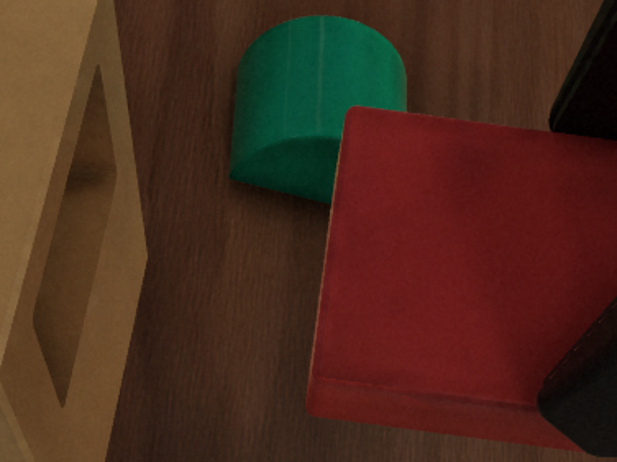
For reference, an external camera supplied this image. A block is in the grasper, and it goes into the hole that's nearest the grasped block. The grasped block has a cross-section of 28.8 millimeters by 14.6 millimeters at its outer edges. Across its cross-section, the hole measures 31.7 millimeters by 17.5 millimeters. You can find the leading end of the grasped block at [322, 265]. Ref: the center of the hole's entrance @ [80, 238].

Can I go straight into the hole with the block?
No. Turn the block 13 degrees clockwise, as seen from its back end. Then guide it straight in.

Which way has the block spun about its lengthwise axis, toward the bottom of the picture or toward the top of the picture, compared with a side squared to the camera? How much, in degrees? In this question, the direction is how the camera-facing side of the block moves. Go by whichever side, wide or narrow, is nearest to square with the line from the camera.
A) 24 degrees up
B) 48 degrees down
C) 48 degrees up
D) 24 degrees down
A

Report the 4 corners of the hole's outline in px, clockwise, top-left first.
[98, 56], [117, 176], [62, 413], [31, 319]

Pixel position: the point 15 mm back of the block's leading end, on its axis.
[467, 284]

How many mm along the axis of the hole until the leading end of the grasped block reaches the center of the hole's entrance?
25.0 mm

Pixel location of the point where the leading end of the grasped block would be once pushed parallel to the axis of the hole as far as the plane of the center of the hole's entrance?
[81, 236]
